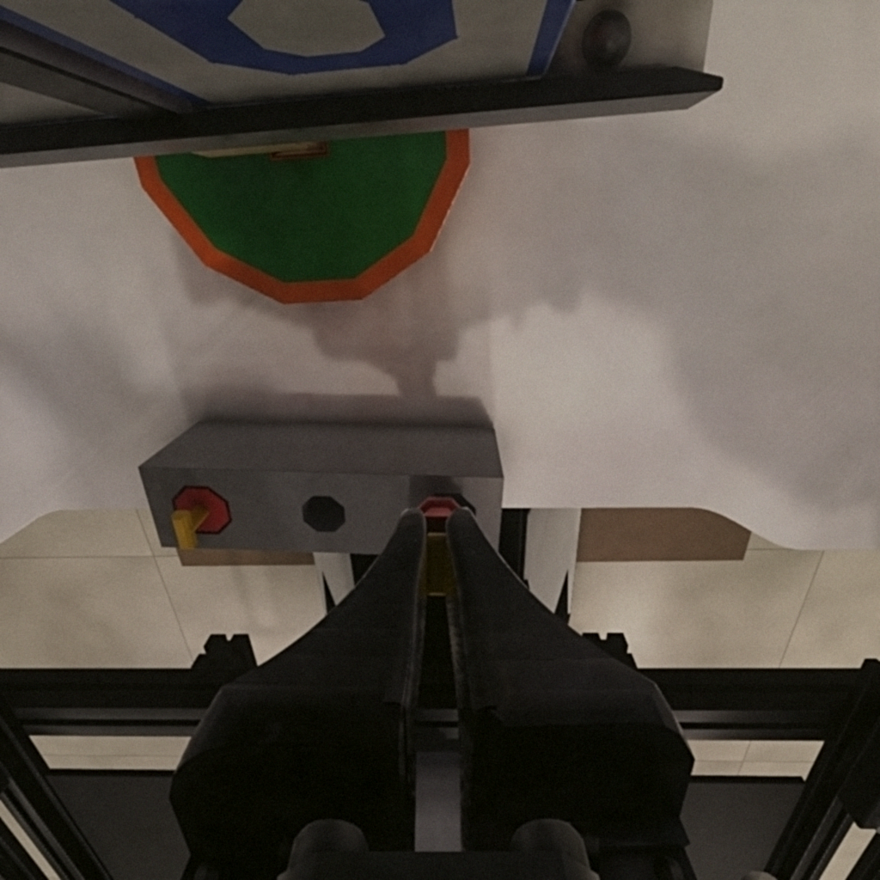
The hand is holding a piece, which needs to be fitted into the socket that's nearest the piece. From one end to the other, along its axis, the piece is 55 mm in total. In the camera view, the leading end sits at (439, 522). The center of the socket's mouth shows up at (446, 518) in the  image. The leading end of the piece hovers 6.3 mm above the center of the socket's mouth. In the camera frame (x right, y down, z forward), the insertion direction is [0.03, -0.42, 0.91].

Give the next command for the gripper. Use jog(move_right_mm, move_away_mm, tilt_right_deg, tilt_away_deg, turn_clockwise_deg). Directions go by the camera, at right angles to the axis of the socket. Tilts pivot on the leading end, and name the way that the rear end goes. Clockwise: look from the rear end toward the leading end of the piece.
jog(2.6, 2.1, 0, 24, 0)

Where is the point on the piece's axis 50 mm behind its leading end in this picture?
(437, 561)

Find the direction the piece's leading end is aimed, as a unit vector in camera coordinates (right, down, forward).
[0.01, -0.01, 1.00]

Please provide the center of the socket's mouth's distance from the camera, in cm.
17.3 cm

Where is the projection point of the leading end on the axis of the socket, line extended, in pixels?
(446, 528)

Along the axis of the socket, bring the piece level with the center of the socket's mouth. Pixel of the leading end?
(440, 513)

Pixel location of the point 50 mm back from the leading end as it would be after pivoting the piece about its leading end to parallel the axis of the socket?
(433, 635)
